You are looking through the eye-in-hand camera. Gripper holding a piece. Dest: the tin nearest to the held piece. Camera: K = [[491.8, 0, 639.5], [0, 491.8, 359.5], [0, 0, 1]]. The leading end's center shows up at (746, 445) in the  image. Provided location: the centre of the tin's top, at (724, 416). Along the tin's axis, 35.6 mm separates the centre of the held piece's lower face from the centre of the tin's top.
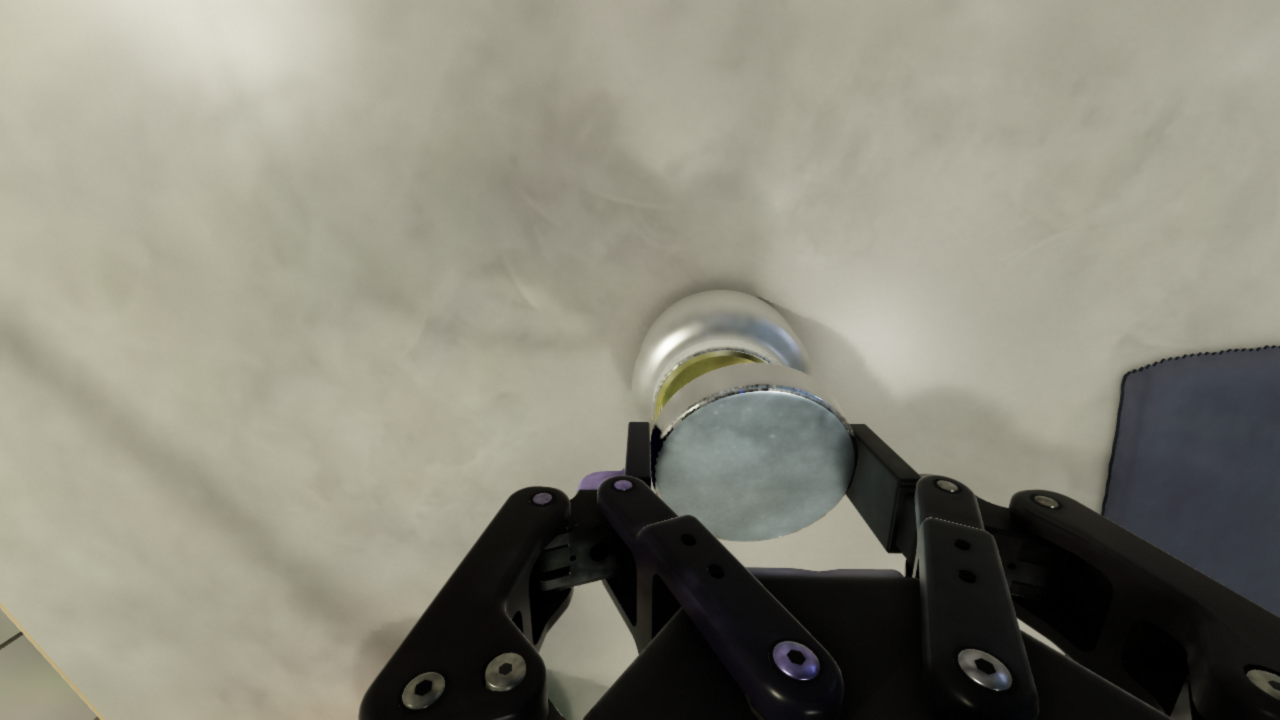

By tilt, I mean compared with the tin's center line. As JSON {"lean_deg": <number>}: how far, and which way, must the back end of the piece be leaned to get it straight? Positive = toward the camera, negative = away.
{"lean_deg": 10.8}
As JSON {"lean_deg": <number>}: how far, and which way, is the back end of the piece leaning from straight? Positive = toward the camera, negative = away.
{"lean_deg": -10.8}
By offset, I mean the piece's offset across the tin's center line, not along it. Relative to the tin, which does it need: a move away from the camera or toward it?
away
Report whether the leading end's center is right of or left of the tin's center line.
Right
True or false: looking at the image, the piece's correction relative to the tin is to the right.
False
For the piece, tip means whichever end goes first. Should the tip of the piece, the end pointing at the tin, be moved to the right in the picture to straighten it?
Yes
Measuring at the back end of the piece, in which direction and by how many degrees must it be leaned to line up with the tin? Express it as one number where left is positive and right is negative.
+2.8°
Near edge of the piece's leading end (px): (735, 363)
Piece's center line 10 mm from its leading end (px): (751, 465)
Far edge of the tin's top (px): (734, 479)
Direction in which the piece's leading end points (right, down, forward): [0.02, -0.49, 0.87]
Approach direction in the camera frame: [0.11, -0.33, 0.94]
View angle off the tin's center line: 26.1°
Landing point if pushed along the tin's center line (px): (737, 400)
